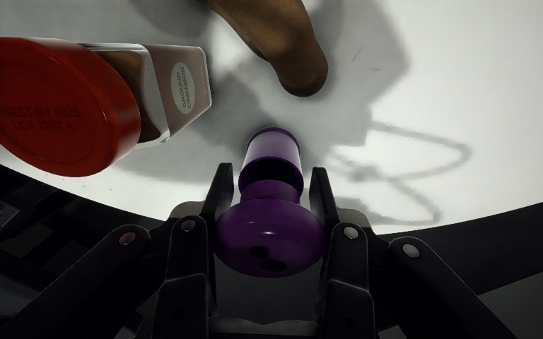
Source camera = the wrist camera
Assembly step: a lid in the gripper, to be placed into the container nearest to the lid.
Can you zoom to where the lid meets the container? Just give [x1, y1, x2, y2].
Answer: [210, 70, 440, 300]
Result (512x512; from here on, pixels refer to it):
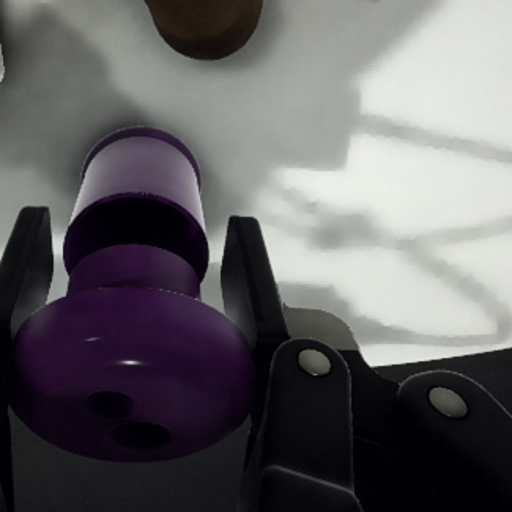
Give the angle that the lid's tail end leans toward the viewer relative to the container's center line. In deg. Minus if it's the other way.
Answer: -14
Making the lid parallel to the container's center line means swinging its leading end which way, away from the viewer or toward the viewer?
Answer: Away
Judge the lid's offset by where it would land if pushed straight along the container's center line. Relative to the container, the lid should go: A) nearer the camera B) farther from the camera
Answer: B
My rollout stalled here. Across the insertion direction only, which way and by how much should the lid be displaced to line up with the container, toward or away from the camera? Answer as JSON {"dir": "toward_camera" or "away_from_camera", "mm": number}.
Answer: {"dir": "away_from_camera", "mm": 12.4}
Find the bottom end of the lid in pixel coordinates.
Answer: (134, 290)
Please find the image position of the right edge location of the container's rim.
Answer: (203, 263)
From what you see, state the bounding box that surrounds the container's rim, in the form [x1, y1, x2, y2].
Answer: [68, 197, 203, 311]
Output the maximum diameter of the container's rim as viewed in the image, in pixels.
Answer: 136
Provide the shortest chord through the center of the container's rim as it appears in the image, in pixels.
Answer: 113
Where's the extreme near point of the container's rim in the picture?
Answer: (139, 197)
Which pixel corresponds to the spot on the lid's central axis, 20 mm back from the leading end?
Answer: (130, 372)
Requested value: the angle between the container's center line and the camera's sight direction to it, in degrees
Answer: 33
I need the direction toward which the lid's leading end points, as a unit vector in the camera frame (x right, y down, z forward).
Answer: [0.03, -0.68, 0.74]
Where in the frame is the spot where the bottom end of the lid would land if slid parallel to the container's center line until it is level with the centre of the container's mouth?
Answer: (138, 221)
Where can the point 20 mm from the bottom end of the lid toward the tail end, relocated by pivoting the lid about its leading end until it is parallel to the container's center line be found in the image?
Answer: (129, 355)
